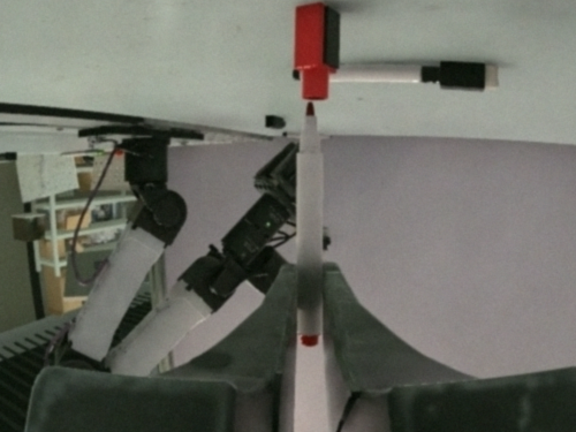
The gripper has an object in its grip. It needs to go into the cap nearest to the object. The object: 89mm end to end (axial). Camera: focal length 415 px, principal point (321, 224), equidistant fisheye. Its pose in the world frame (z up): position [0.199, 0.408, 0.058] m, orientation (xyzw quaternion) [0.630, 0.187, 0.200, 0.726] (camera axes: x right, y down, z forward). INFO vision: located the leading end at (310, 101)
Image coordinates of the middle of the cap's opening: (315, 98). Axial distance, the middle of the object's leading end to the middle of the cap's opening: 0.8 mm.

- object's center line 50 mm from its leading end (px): (309, 242)
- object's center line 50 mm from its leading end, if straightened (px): (307, 242)
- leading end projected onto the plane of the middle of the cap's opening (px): (310, 99)
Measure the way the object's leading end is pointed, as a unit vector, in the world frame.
[-0.01, -0.01, -1.00]
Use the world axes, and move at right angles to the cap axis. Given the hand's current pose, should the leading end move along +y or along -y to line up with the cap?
+y
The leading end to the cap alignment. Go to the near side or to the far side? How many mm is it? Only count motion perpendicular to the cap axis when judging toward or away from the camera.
Can't tell exactly from this view: probably between 6 mm to the near side and 5 mm to the far side. I'd look again from closer, or from another side.
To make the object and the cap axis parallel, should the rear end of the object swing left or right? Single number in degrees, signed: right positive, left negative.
-1
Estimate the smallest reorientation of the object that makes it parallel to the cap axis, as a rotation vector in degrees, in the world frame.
[1, -1, 0]
